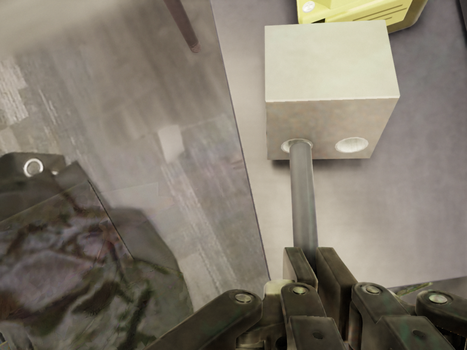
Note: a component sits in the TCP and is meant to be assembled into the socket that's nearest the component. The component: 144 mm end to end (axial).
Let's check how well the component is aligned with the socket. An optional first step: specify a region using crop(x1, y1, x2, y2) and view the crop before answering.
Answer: crop(250, 130, 370, 250)
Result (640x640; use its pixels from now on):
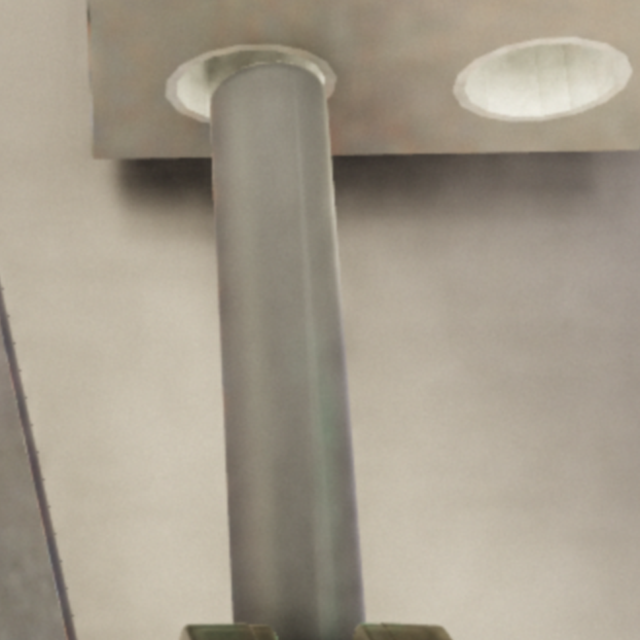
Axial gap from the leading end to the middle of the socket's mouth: 1 mm

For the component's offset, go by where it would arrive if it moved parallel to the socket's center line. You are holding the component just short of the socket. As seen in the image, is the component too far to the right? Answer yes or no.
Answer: Yes

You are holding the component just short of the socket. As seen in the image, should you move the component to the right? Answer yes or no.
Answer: No

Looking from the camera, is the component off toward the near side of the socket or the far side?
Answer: Near side
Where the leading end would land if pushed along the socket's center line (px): (267, 77)

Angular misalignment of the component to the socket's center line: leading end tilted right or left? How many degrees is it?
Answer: 0.6° left

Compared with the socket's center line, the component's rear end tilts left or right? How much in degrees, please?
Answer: 0.6° right

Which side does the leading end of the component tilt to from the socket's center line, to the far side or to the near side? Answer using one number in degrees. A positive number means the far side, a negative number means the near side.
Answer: 1.0

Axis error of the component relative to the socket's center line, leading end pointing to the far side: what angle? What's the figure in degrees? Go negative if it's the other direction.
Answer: 1.0
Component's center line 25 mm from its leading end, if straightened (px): (279, 315)
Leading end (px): (267, 82)
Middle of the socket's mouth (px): (250, 86)
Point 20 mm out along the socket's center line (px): (259, 269)
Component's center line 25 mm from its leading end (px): (282, 313)
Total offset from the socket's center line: 2 mm
